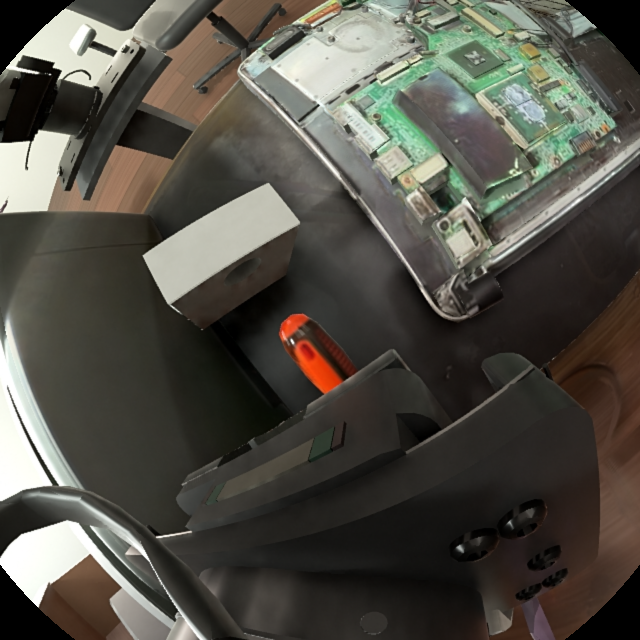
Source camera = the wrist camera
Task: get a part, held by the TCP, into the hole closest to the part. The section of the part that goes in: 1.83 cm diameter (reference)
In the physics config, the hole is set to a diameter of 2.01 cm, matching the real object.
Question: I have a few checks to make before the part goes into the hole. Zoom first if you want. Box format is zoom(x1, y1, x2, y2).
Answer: zoom(130, 190, 390, 450)
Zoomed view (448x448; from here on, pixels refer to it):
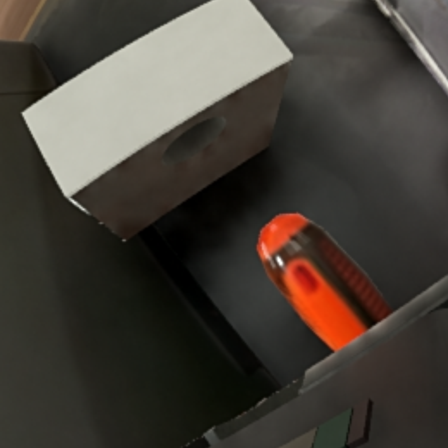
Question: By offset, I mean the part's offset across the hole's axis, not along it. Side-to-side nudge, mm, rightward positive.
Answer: -4.0 mm
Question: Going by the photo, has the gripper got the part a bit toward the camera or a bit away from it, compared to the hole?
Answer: A bit toward the camera, 4.3 mm.
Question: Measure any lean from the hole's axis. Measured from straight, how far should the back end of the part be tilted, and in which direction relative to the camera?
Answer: 6°, toward the camera
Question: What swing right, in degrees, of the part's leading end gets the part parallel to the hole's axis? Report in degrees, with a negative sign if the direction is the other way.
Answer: +5
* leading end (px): [269, 222]
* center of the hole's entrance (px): [194, 141]
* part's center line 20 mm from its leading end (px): [323, 283]
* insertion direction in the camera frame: [-0.59, -0.81, 0.03]
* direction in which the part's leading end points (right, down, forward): [-0.65, -0.76, -0.09]
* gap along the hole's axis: 29.5 mm
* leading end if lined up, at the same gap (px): [257, 233]
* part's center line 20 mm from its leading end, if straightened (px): [318, 289]
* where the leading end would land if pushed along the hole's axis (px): [203, 128]
